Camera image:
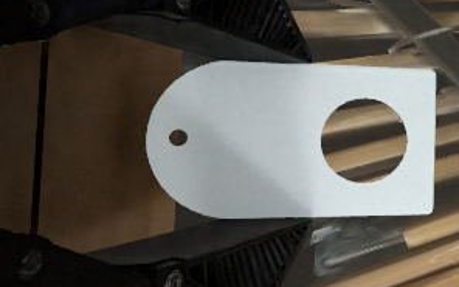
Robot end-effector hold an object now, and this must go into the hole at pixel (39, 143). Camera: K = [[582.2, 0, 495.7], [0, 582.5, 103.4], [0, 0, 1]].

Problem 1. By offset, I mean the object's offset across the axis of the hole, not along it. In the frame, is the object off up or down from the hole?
up

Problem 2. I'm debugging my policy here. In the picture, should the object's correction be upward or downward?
Downward

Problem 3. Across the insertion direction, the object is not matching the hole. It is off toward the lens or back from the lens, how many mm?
Back from the lens, 33 mm.

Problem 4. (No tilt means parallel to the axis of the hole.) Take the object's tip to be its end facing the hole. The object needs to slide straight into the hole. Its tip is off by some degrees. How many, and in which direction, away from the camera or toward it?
13 degrees, toward the camera.

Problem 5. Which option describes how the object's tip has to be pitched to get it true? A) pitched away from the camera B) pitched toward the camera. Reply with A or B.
A
